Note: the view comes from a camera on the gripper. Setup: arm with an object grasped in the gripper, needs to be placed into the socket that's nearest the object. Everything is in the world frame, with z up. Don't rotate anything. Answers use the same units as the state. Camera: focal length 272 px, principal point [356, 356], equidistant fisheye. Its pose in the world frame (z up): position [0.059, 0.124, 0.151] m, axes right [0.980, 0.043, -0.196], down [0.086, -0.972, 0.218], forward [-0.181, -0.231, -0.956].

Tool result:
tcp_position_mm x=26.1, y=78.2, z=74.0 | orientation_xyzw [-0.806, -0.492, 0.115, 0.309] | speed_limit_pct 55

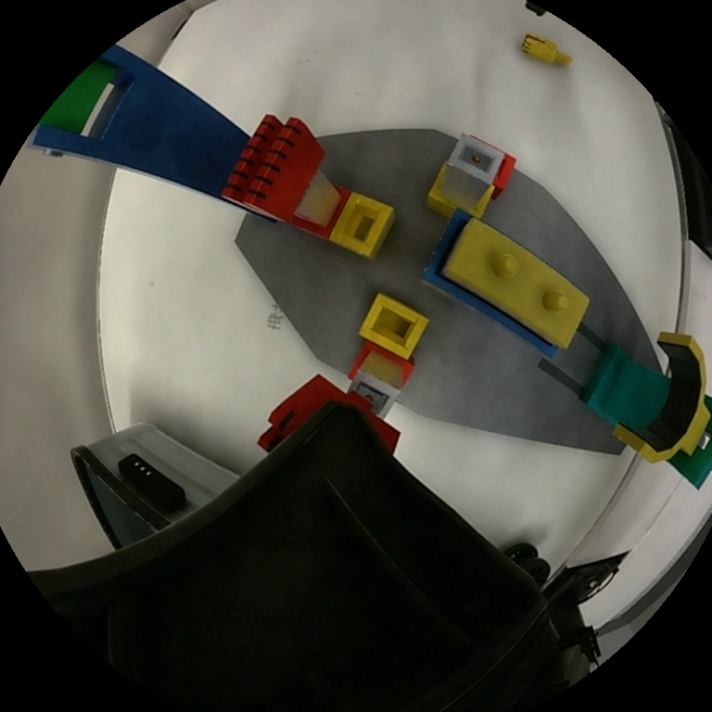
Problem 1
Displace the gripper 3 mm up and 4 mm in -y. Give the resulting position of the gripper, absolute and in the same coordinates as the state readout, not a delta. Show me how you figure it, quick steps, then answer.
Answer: Now at x=26.1, y=78.2, z=74.0
Move by x=0.0, y=-4.0, z=3.0
x: 26.1 + 0.0 = 26.1
y: 78.2 - 4.0 = 74.2
z: 74.0 + 3.0 = 77.0
=> x=26.1, y=74.2, z=77.0
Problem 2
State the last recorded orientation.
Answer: [-0.806, -0.492, 0.115, 0.309]
